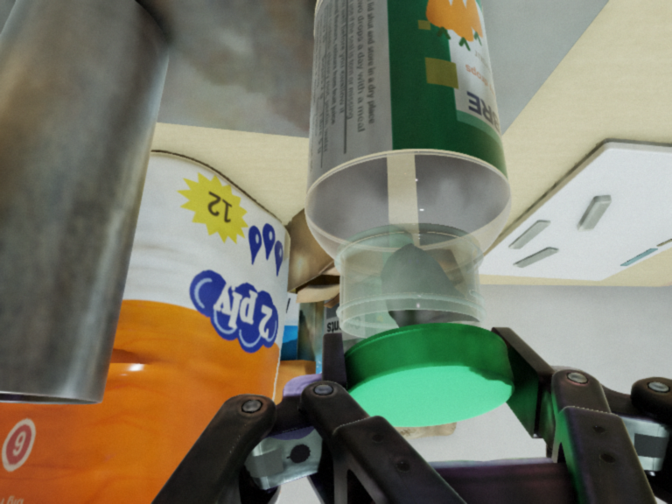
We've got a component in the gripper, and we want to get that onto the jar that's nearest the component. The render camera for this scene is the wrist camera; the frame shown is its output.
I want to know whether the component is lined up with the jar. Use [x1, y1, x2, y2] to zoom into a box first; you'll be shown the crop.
[280, 184, 600, 504]
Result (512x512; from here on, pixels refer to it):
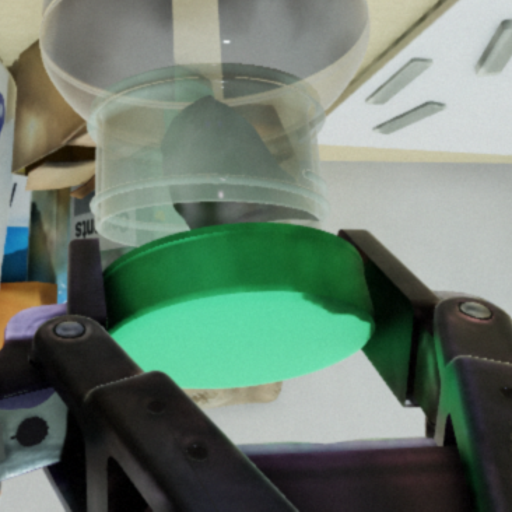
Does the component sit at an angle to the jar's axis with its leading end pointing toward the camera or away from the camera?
Away
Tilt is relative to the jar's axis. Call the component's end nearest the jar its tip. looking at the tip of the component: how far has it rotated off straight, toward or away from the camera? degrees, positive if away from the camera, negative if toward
+15°
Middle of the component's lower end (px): [225, 287]
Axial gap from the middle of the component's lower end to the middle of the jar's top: 12.5 mm
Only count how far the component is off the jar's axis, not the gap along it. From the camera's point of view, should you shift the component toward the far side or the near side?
The near side
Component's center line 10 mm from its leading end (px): [233, 331]
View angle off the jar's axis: 77°
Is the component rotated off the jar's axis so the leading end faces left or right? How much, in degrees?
Left, 6°
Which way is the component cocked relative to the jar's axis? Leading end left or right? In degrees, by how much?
Left, 6°
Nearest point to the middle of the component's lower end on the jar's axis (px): [210, 285]
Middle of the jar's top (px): [207, 229]
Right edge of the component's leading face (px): [361, 273]
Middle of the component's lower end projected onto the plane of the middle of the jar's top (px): [222, 232]
